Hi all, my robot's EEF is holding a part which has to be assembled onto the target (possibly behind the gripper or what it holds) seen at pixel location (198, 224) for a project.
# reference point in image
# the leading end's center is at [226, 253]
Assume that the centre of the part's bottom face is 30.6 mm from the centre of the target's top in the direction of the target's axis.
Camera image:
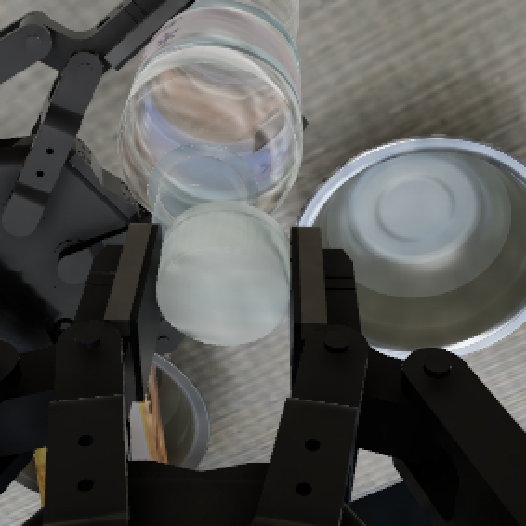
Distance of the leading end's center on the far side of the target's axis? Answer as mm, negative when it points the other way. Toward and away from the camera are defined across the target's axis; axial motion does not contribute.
-12.8

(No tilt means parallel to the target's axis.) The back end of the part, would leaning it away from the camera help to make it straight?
No
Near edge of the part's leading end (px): [233, 201]
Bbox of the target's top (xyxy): [151, 184, 244, 262]
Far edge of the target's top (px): [194, 262]
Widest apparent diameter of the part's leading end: 129 px
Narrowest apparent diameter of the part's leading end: 101 px
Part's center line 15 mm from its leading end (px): [222, 296]
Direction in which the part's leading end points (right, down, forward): [0.03, -0.61, 0.79]
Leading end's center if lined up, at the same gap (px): [188, 293]
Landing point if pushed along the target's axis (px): [232, 187]
